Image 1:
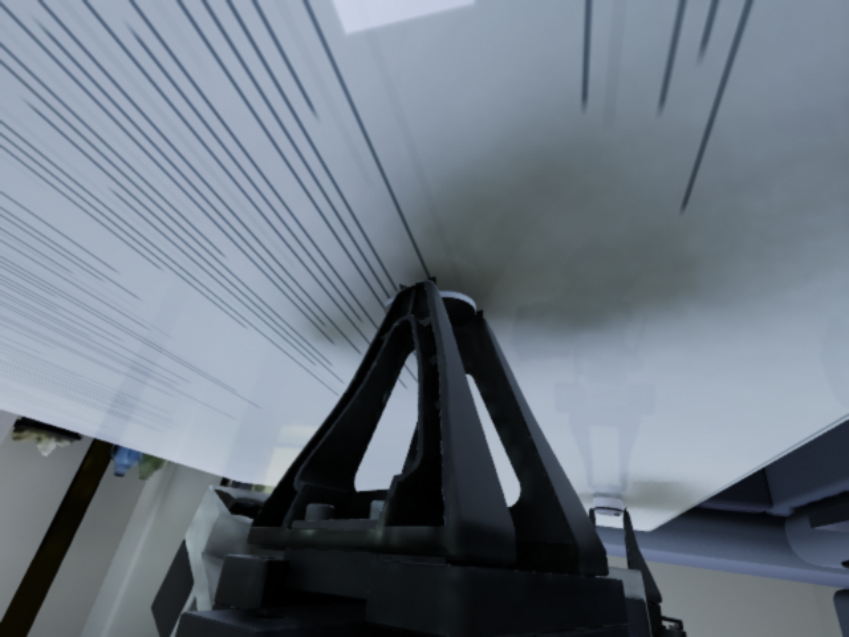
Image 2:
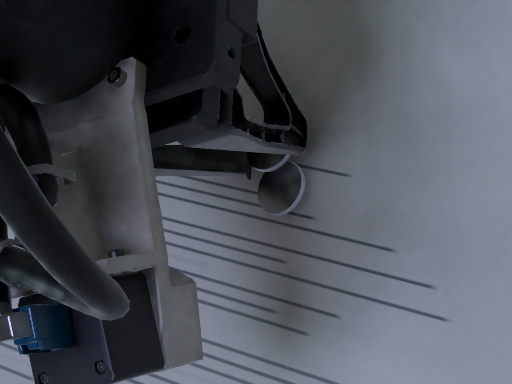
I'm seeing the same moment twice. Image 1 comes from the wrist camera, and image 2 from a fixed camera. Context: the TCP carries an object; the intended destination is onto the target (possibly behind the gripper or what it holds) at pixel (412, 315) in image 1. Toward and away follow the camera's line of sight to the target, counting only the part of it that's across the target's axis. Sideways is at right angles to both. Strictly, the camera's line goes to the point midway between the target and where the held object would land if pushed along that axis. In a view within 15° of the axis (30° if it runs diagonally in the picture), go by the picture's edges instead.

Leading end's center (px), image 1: (444, 305)
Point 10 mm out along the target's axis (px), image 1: (408, 341)
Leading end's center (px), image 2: (273, 147)
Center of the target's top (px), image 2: (279, 187)
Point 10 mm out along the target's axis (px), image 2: (261, 178)
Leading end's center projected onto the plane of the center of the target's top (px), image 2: (275, 148)
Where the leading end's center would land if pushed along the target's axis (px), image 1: (444, 302)
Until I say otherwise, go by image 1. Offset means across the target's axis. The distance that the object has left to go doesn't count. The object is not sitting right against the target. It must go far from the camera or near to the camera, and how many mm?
Far from the camera, by 11.6 mm.
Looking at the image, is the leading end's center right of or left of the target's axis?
Right
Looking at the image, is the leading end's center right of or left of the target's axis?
Right
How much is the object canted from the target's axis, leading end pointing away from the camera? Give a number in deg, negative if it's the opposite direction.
1
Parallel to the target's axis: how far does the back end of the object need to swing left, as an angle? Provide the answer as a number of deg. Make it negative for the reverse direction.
6
